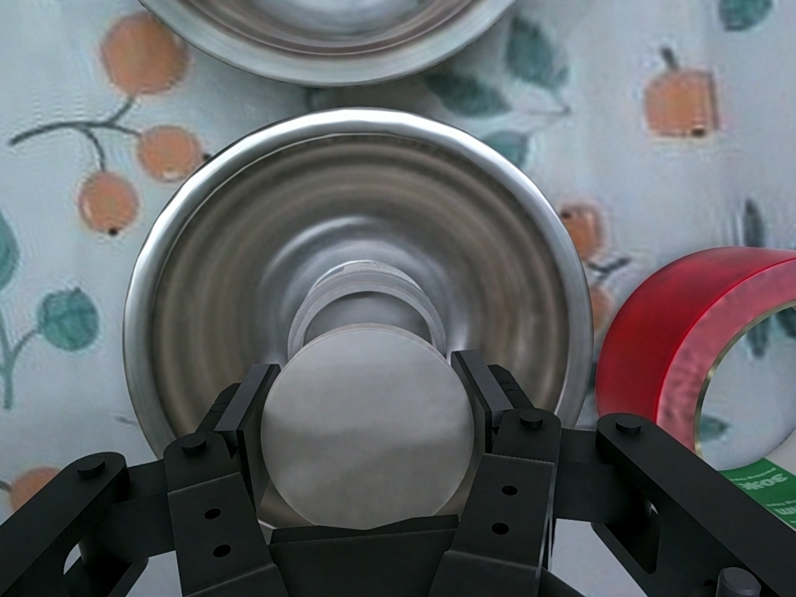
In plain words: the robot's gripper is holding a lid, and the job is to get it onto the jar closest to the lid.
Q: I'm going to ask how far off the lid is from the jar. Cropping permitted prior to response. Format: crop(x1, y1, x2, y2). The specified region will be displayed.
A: crop(230, 177, 650, 597)
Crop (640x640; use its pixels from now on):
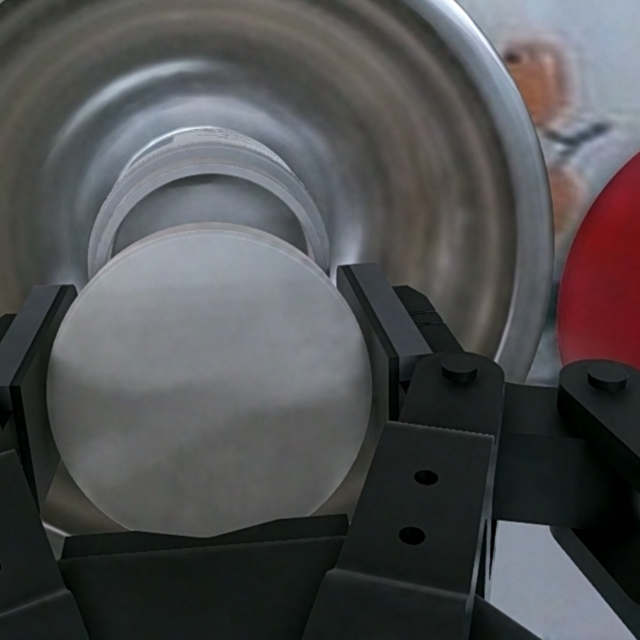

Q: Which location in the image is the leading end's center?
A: [211, 371]

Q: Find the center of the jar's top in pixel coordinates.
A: [211, 278]

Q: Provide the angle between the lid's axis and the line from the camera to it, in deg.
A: 15 deg

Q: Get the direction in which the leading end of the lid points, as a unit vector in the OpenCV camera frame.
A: [-0.04, -0.05, 1.00]

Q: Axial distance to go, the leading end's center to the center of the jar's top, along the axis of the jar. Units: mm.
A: Unclear from nearly end-on: probably 10 to 28 mm. A look from the side would settle it.

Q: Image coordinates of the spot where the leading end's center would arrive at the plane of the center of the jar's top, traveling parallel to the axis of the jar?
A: [210, 343]

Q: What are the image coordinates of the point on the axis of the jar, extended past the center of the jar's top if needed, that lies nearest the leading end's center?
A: [212, 300]

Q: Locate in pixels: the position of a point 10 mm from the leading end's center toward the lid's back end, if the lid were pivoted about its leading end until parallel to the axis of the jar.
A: [212, 393]

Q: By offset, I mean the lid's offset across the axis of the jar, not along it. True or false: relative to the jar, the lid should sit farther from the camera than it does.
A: False

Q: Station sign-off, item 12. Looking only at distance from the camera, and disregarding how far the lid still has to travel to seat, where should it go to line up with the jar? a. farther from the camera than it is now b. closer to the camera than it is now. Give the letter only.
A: b

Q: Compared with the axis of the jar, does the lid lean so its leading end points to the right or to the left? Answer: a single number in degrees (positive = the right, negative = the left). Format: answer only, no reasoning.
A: 1

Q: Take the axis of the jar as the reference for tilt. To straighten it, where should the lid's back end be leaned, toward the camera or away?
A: It should be leaned away from the camera.

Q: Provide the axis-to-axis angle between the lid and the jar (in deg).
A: 6 deg
